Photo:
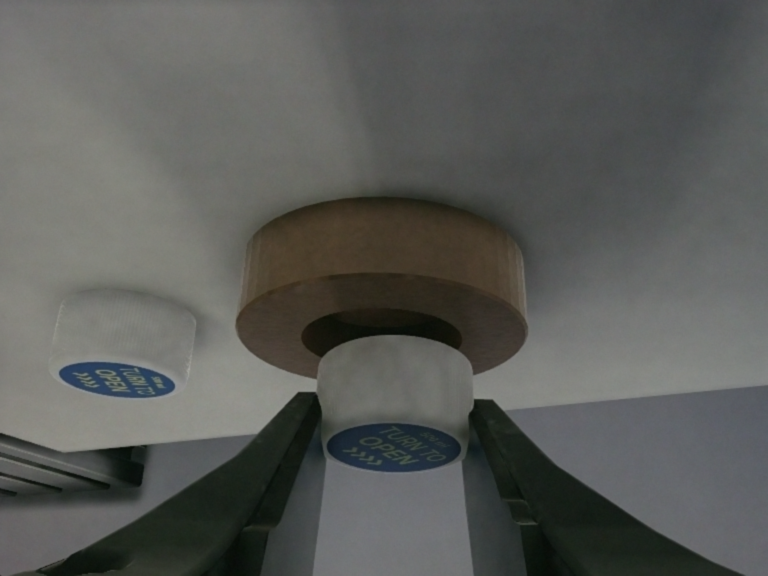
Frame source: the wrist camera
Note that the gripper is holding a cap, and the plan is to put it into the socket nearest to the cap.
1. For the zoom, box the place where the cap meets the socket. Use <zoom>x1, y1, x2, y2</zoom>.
<zoom>240, 230, 560, 550</zoom>
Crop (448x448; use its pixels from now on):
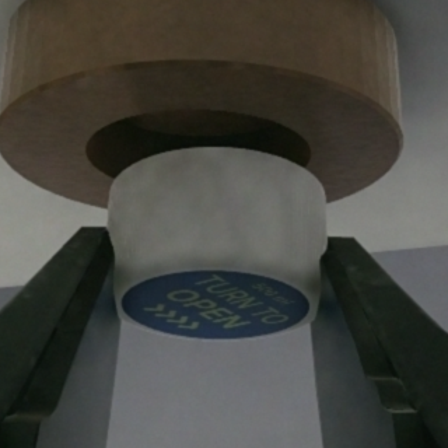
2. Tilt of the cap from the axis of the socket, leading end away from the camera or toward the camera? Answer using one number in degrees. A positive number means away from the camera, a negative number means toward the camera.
7
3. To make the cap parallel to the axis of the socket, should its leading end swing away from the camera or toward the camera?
Toward
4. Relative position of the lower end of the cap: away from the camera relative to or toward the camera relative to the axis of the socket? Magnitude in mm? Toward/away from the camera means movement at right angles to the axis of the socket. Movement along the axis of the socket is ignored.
Away, 4 mm
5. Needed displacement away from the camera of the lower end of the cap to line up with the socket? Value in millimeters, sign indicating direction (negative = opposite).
-4
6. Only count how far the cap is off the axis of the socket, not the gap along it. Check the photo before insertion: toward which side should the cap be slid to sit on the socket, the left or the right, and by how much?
The left, 3 mm
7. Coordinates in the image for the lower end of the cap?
[217, 199]
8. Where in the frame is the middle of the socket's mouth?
[198, 155]
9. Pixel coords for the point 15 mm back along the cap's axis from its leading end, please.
[215, 300]
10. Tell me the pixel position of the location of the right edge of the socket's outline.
[310, 157]
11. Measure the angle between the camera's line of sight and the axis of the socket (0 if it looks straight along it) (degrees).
68°
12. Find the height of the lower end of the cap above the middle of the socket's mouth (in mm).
5 mm
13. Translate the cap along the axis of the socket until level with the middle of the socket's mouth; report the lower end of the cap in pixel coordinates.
[217, 167]
